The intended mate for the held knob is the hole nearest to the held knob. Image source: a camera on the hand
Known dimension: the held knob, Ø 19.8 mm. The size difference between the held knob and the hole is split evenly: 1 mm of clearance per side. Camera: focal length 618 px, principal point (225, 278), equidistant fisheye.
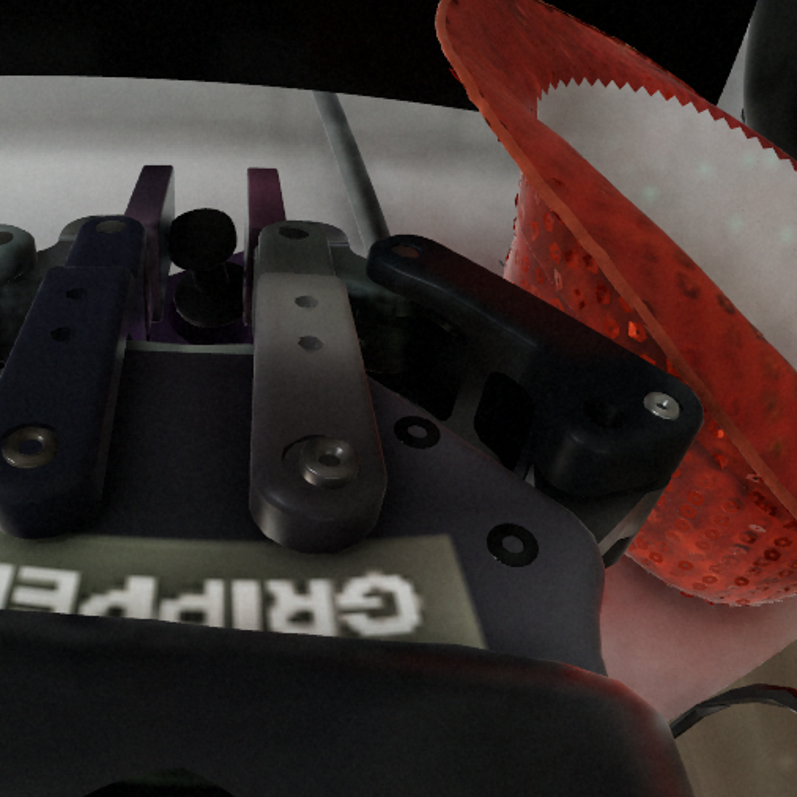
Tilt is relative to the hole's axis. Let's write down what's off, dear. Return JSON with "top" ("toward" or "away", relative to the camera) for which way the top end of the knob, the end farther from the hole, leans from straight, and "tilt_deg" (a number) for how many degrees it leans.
{"top": "toward", "tilt_deg": 6}
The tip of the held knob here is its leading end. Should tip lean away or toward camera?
toward
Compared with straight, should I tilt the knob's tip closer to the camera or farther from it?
Closer to the camera.
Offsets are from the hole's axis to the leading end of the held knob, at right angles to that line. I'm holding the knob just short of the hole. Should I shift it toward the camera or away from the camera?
I should shift it toward the camera.
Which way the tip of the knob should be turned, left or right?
It should be turned to the left.
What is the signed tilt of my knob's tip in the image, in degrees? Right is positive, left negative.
16°
